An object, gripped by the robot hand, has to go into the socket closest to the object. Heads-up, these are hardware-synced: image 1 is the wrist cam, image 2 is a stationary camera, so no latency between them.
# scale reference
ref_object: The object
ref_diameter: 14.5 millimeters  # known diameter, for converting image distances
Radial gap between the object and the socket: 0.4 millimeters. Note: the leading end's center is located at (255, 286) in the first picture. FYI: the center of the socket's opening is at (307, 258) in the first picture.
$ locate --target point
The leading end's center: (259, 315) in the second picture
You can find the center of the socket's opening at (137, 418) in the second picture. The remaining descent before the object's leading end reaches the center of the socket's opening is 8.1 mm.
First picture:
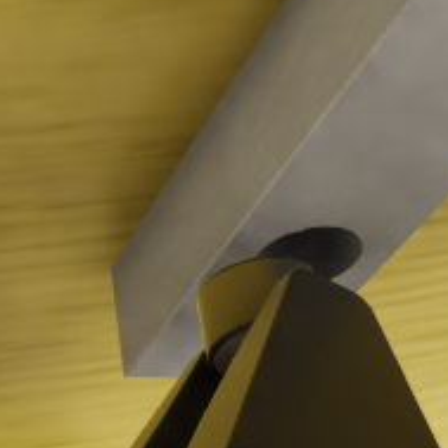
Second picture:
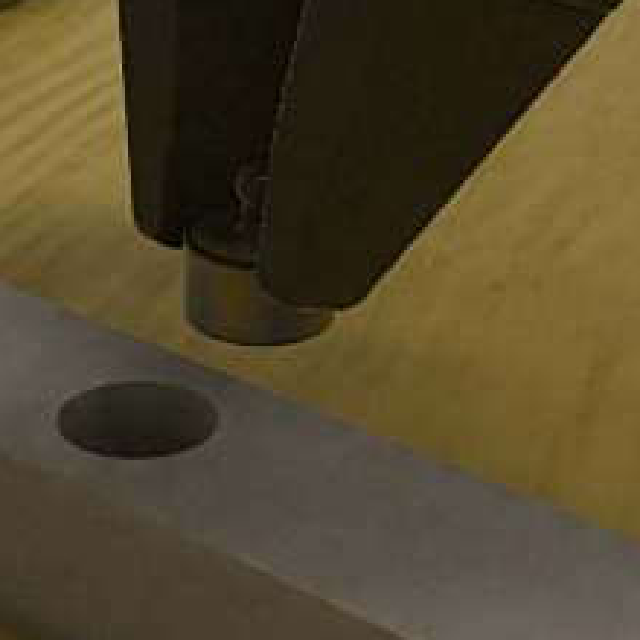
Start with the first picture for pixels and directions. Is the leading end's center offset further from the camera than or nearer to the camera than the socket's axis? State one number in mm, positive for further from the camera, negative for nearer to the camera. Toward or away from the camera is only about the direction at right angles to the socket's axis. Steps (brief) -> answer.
The first picture: leading end at (255, 286), socket at (307, 258)
The second picture: leading end at (259, 315), socket at (137, 418)
Let g be the gap along the axis, d the offset away from the first picture's camera, and s the offset to the right in the first picture
s ≈ -7.2 mm
In the first picture it looks 1.6 mm out along the axis: 0.87 g + 0.5 d + 0.02 s = 1.6
In the second picture it looks 11.6 mm across the axis (right is positive): -0.99 d - 0.16 s = 11.6
Solving: g = 8.1 mm, d = -10.6 mm
Answer: -10.6
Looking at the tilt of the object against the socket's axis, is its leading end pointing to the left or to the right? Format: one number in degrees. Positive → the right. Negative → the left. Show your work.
Leading end at (255, 286)
10 mm back along its center line: (272, 361)
If it were straight, that would be at (271, 362)
The difference has a component of 1.1 px to the right
At about 8.77 px/mm, that's 1.1 / 8.77 = 0.1 mm
Its tail end leans asin(0.1 / 10) = 1° that way, so its leading end points to the left
Answer: -1
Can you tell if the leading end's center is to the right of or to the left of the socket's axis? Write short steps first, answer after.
Leading end at (255, 286), socket at (307, 258)
Gap along the axis ≈ 8.1 mm
Pushed straight in, it lands at (243, 231)
Its miss has a component of 55.7 px to the left
Scale that way ≈ 7.71 px/mm
Offset = 55.7 / 7.71 = 7.2 mm
Answer: Left
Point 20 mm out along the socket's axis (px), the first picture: (343, 397)
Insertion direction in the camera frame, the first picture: [-0.23, -0.76, 0.61]
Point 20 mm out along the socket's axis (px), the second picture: (137, 222)
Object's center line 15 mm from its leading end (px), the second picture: (263, 169)
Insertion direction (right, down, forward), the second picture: [-0.03, 0.93, 0.38]
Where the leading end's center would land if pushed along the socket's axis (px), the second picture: (258, 390)
